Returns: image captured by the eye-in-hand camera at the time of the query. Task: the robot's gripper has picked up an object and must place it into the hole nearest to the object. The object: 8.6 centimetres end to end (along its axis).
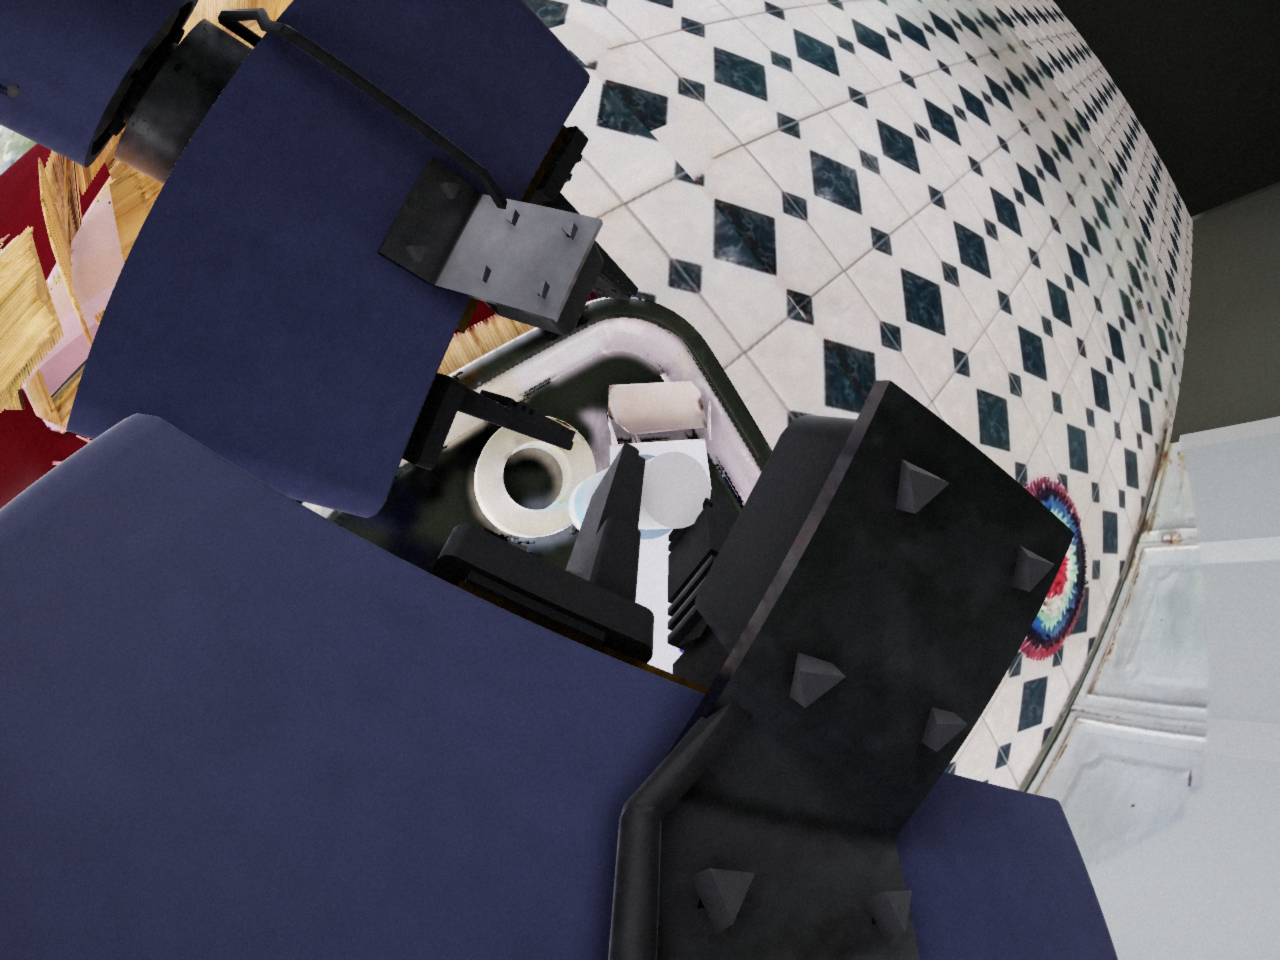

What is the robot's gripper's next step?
Tilt the object's tail end 4.0° to the right, pivoting on its leading end. Shift the object 18.4 mm to the left and 13.6 mm toward the top of the picture. Then push it straight in.
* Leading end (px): (596, 507)
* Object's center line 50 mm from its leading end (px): (632, 499)
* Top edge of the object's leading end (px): (596, 478)
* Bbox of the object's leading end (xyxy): [568, 478, 624, 537]
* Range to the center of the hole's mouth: 22.4 cm
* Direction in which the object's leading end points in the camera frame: [-0.27, 0.09, 0.96]
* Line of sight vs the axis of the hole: 11.8°
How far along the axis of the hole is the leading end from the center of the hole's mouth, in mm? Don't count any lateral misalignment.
Hard to tell when looking along the axis: about 7 to 31 mm. A look from the side would settle it.
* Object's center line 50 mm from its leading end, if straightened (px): (644, 496)
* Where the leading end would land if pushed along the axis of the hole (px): (582, 511)
